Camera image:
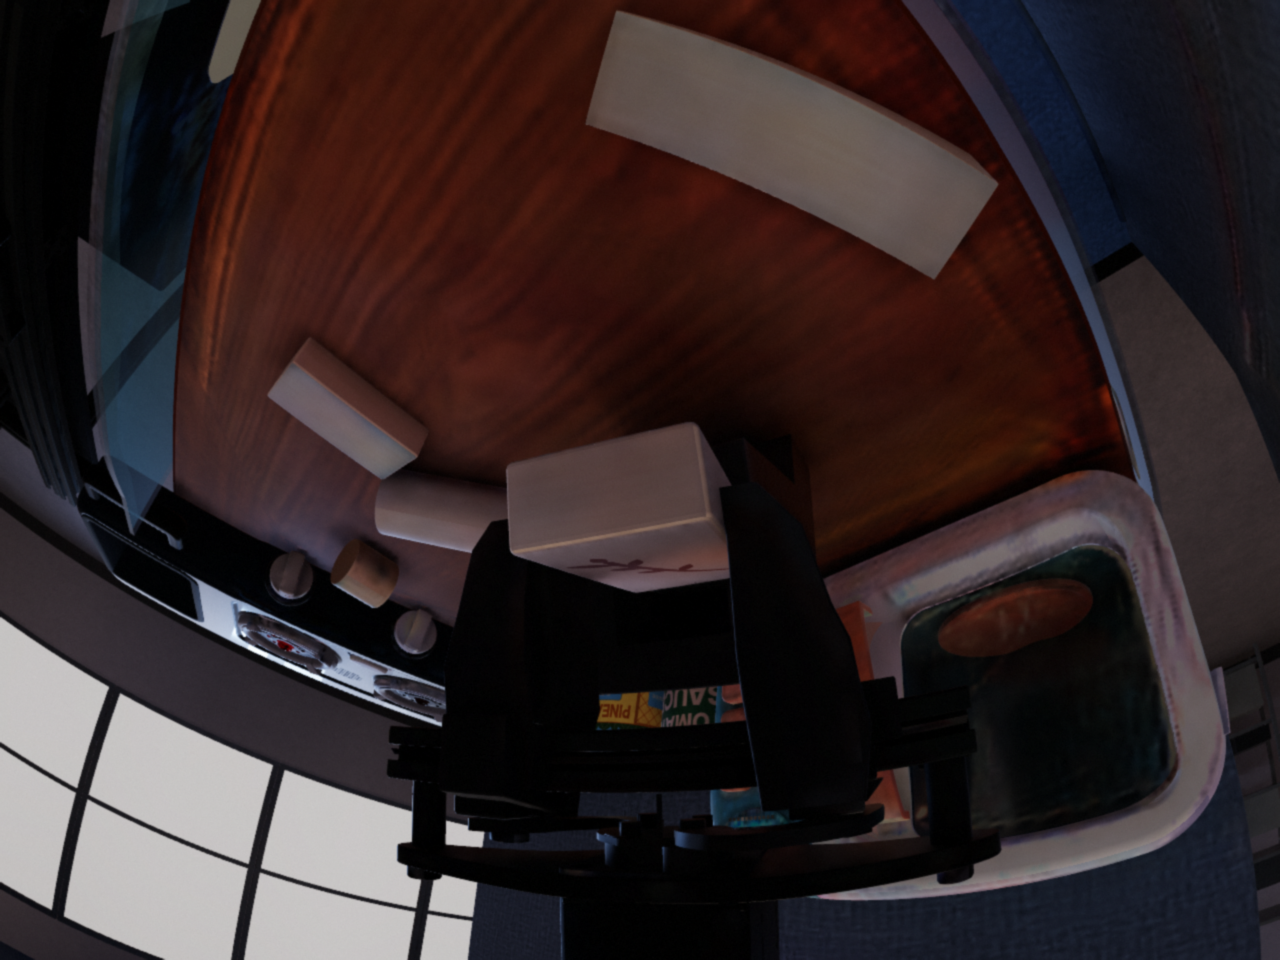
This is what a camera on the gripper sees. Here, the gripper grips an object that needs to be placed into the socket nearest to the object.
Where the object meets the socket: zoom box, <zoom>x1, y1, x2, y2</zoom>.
<zoom>320, 250, 920, 850</zoom>
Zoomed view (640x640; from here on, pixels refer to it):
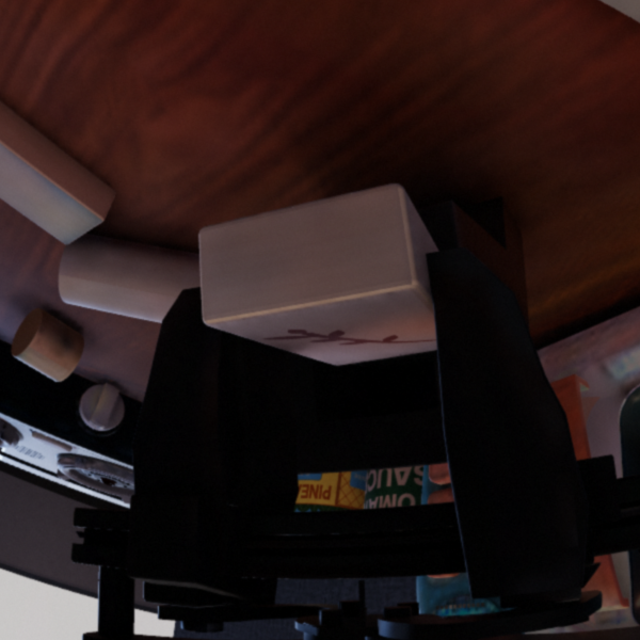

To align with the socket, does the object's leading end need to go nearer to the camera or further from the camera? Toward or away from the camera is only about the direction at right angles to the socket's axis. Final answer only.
Further

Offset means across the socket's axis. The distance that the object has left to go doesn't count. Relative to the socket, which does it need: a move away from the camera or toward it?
away

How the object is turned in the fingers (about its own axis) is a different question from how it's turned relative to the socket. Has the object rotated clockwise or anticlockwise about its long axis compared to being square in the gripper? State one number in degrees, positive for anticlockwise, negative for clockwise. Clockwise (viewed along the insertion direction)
1.3

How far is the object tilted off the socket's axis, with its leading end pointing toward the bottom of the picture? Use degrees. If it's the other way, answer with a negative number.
3.0

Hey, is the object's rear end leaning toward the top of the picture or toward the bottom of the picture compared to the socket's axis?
Up

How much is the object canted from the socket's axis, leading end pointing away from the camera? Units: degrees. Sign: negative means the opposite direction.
13.1
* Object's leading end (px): (395, 324)
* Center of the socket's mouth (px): (371, 381)
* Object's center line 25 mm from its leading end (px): (366, 304)
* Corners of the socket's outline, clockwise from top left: (312, 357), (431, 335), (439, 407), (316, 422)
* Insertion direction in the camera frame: [0.51, 0.26, 0.82]
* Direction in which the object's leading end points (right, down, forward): [0.30, 0.27, 0.91]
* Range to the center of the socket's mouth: 14.5 cm
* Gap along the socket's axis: 6.7 mm
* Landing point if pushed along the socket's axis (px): (408, 329)
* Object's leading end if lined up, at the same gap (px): (357, 379)
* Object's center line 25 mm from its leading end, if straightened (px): (337, 305)
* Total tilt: 13.4°
